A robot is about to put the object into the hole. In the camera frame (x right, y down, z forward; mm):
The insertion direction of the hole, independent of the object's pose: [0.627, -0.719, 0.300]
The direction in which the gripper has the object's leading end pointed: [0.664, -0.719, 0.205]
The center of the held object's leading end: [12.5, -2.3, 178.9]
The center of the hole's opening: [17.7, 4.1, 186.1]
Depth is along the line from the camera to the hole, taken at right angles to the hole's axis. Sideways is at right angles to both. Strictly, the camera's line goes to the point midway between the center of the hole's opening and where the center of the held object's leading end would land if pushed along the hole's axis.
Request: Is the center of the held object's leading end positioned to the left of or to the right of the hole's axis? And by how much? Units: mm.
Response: Left, 8 mm
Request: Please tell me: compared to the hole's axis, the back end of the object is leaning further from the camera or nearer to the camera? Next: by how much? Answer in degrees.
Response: Further, 5°
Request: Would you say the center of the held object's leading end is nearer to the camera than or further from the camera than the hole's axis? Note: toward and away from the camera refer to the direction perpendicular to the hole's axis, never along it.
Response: Nearer
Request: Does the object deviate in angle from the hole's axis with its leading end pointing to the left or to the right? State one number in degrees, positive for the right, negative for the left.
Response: 2
